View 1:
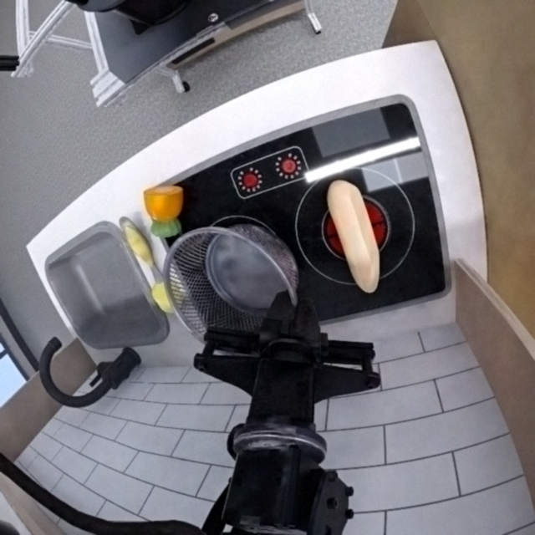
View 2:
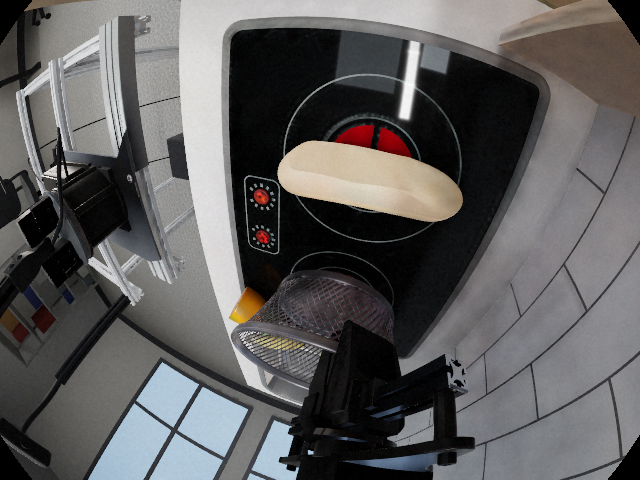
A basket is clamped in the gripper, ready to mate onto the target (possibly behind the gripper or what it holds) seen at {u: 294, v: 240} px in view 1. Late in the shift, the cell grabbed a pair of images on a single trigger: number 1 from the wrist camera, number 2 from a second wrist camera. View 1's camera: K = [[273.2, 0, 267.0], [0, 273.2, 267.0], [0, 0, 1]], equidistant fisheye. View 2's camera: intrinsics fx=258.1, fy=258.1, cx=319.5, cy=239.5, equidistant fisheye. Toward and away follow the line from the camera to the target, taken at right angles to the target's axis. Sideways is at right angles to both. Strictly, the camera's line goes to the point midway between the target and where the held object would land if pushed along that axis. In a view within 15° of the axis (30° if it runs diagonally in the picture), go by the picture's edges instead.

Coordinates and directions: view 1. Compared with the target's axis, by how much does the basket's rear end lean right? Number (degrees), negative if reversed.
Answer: -5
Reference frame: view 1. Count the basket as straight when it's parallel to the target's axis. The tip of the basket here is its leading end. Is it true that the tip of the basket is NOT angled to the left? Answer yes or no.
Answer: yes
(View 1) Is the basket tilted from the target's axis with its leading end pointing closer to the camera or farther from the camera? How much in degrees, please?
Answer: Closer, 6 degrees
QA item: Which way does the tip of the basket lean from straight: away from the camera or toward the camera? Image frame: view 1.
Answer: The tip leans 6° toward the camera.
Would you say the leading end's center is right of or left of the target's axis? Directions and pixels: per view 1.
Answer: Left
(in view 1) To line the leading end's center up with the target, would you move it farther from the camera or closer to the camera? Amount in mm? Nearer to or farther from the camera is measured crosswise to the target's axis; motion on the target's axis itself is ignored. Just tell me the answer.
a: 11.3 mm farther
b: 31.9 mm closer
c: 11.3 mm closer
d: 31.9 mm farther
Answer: b
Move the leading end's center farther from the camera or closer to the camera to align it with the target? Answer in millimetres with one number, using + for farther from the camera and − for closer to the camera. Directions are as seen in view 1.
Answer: -31.9
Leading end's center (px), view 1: (251, 270)
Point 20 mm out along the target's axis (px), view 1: (290, 247)
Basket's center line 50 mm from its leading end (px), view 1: (223, 301)
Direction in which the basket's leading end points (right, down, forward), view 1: [0.35, -0.43, 0.83]
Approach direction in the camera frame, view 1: [0.23, -0.40, 0.89]
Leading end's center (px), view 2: (335, 308)
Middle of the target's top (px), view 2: (345, 239)
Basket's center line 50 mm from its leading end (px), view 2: (311, 373)
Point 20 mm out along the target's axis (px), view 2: (338, 257)
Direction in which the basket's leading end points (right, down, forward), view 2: [0.32, -0.67, 0.67]
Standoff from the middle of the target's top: 32.0 mm
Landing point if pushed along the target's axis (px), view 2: (345, 278)
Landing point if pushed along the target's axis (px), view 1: (260, 257)
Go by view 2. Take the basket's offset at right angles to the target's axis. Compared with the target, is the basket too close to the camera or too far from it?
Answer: Too far
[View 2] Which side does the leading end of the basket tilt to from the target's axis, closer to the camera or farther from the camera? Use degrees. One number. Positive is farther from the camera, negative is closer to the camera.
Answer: -8
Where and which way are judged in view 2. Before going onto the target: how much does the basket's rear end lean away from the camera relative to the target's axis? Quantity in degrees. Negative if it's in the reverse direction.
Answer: 8
